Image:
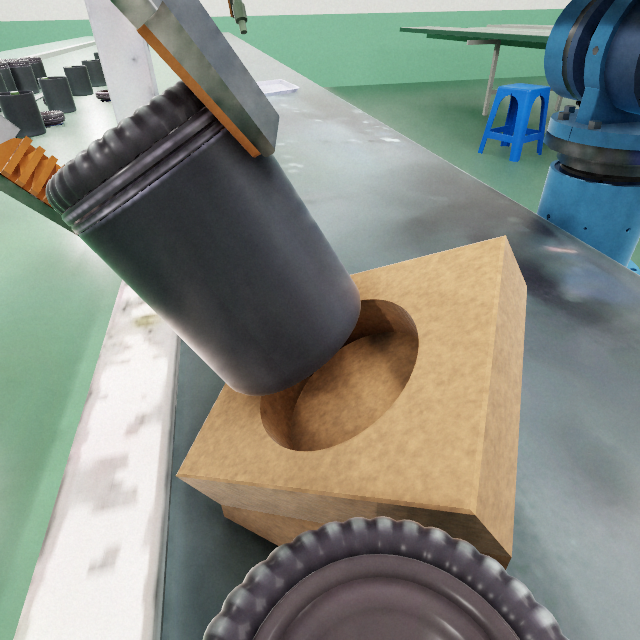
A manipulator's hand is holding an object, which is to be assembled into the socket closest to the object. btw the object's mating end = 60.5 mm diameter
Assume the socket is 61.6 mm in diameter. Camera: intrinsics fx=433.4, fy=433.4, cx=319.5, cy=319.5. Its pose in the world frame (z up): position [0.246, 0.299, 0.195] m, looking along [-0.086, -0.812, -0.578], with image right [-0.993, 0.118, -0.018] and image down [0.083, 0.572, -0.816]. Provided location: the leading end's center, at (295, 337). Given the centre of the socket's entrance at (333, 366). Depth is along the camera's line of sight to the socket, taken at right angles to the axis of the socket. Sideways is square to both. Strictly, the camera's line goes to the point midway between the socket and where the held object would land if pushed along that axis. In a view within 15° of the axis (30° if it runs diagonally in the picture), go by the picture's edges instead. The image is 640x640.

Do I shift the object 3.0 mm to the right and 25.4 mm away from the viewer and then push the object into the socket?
No. That move goes the wrong way. Tilt the object's back end 3° to the left and 4° toward the viewer, pivoting on its leading end. Shift the object 3.0 mm to the right and 25.4 mm toward the viewer. Then slide it straight in.
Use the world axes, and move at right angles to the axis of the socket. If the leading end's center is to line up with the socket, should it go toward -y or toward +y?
+y
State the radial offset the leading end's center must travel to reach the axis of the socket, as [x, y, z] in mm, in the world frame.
[-9.8, 22.8, 6.1]
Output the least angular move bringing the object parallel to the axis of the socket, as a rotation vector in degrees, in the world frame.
[-4, 2, 3]
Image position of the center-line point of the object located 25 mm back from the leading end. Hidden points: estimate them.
(256, 289)
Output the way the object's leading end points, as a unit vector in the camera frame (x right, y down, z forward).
[0.53, 0.71, 0.47]
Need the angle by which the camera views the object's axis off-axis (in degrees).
62
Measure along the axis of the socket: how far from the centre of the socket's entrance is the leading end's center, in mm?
2.7 mm
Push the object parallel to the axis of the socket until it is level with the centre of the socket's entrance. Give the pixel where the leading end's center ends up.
(299, 342)
